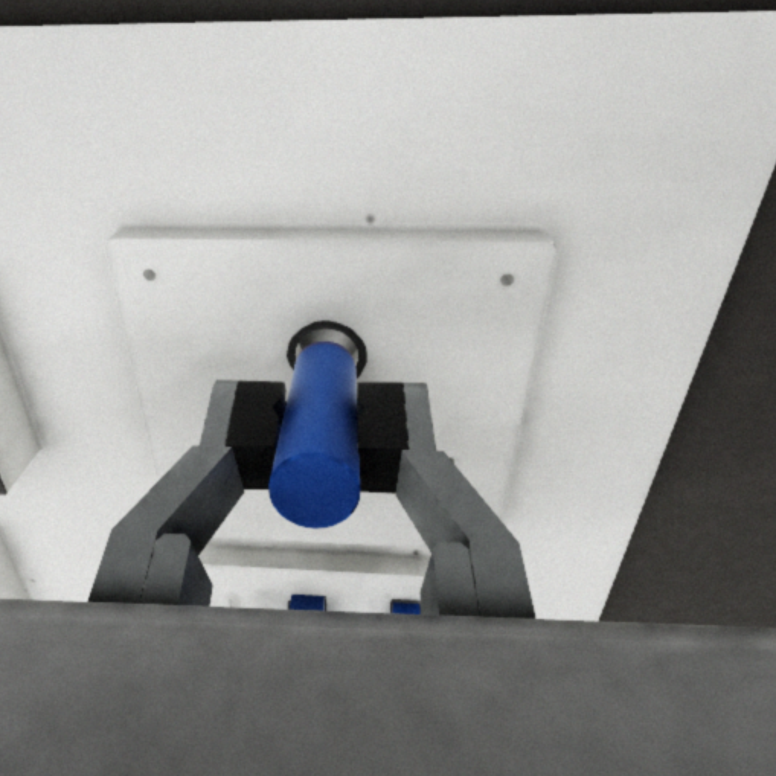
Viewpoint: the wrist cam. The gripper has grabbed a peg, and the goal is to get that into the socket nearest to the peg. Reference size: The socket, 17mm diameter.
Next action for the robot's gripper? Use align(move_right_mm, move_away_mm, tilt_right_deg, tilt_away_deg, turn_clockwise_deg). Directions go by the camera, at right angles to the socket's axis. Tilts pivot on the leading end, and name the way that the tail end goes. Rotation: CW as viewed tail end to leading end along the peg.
align(0.0, 0.1, 0, 9, 0)
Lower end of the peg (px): (325, 368)
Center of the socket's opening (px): (326, 355)
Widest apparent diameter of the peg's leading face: 61 px
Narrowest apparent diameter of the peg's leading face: 55 px
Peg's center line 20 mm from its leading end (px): (321, 407)
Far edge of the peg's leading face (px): (322, 395)
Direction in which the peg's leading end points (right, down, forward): [0.05, -0.33, 0.94]
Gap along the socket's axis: 6.0 mm
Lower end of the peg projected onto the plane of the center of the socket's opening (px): (326, 355)
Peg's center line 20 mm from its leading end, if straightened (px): (319, 418)
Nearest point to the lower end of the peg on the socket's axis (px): (325, 368)
